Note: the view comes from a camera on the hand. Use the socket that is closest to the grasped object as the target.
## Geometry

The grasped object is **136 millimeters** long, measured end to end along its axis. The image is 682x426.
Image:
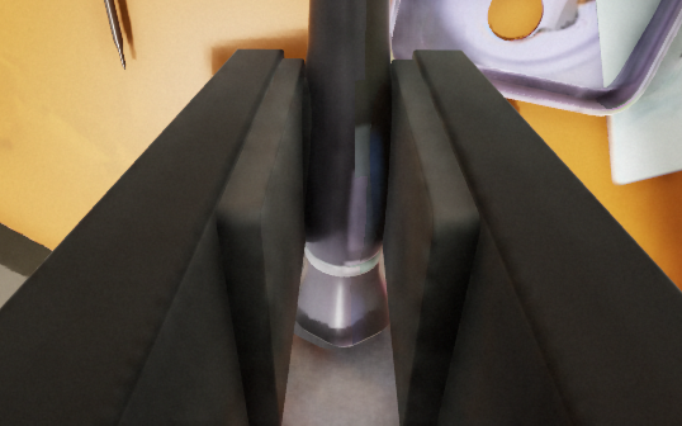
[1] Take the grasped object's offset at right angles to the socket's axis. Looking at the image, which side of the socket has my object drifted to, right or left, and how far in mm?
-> Right, 2 mm
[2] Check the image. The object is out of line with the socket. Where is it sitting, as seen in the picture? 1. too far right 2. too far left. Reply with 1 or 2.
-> 1
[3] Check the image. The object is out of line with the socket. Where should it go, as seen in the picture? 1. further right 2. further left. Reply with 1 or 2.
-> 2
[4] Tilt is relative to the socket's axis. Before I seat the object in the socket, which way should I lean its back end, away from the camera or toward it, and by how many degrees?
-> Away from the camera, by 4 degrees.
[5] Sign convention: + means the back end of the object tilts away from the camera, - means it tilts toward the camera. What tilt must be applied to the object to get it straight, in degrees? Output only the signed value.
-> +4
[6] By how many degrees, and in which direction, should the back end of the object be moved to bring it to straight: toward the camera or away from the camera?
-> 4°, away from the camera
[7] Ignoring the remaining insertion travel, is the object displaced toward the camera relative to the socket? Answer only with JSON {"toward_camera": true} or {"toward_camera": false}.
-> {"toward_camera": true}
